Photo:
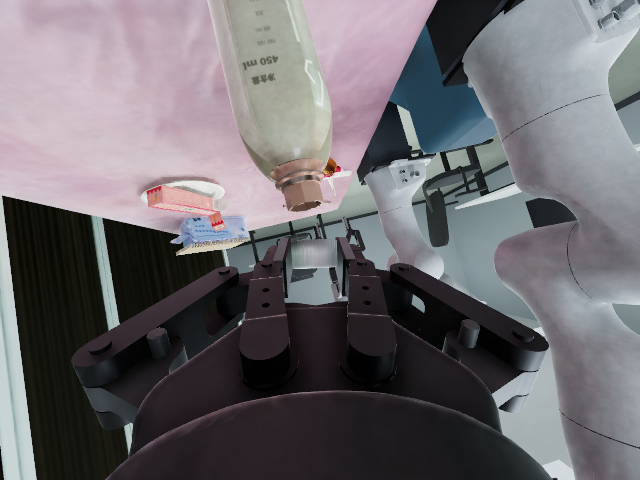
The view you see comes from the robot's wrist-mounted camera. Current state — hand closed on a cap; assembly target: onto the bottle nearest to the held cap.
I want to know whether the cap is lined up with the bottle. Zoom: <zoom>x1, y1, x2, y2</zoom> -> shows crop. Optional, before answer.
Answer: <zoom>250, 170, 370, 290</zoom>
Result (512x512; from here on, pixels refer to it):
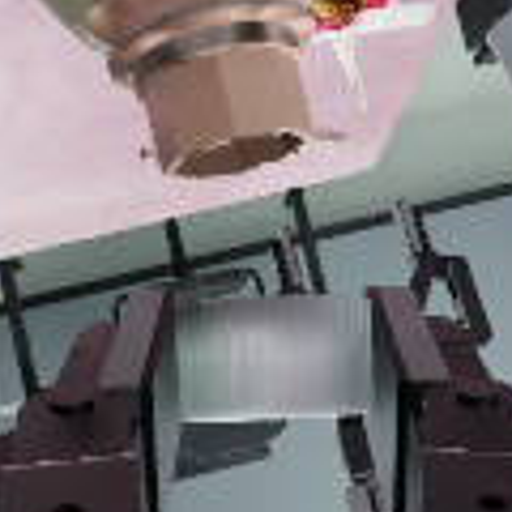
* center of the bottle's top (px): x=239, y=156
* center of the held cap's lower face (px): x=273, y=305
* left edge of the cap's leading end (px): x=175, y=309
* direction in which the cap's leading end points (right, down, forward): [-0.04, -0.99, 0.10]
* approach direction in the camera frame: [-0.24, -0.97, 0.09]
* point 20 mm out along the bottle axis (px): x=272, y=286
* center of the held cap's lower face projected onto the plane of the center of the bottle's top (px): x=237, y=157

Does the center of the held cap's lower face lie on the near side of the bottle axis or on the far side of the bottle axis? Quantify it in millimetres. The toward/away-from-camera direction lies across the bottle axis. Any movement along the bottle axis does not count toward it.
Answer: Can't tell exactly from this view: probably between 4 mm to the near side and 7 mm to the far side. A closer look or another angle would help.
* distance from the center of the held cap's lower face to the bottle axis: 1 mm
